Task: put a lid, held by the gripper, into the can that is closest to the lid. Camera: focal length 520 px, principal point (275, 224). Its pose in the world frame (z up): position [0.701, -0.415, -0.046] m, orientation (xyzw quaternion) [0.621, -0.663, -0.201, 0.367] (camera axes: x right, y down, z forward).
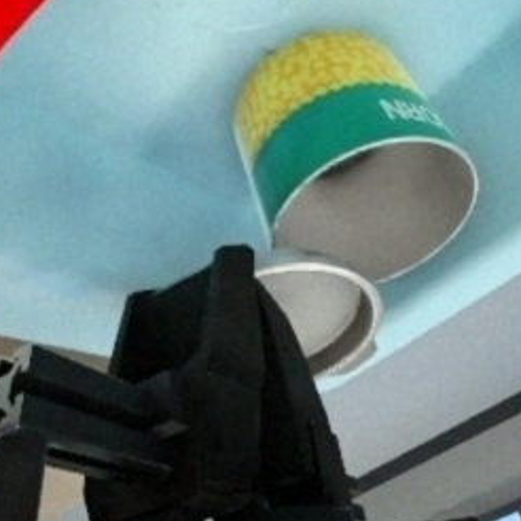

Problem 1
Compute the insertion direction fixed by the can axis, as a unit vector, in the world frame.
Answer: [0.00, 0.00, -1.00]
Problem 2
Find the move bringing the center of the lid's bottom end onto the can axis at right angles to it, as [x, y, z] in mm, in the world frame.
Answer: [19.1, -32.7, 0.0]
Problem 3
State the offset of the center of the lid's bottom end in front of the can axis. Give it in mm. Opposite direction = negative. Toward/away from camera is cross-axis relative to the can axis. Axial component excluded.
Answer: -7.9
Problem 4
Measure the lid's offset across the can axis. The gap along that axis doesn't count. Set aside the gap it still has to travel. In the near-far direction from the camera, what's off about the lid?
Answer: It's too far from the camera.
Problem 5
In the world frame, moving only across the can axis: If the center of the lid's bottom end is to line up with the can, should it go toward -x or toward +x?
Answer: +x
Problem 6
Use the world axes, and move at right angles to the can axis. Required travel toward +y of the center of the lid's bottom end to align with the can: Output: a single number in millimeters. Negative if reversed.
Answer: -32.7
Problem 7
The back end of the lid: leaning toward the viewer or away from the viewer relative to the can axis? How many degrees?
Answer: toward, 2.8°
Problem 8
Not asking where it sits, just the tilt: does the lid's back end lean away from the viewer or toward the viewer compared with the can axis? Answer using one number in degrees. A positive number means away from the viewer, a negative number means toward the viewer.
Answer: -2.8
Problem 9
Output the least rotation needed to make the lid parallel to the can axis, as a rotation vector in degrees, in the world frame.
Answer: [1, -3, 0]
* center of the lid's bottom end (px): (266, 315)
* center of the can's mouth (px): (375, 224)
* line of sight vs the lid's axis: 55.8°
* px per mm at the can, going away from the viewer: 2.2
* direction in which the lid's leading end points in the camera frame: [-0.22, -0.69, 0.69]
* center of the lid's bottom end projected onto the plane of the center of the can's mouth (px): (258, 285)
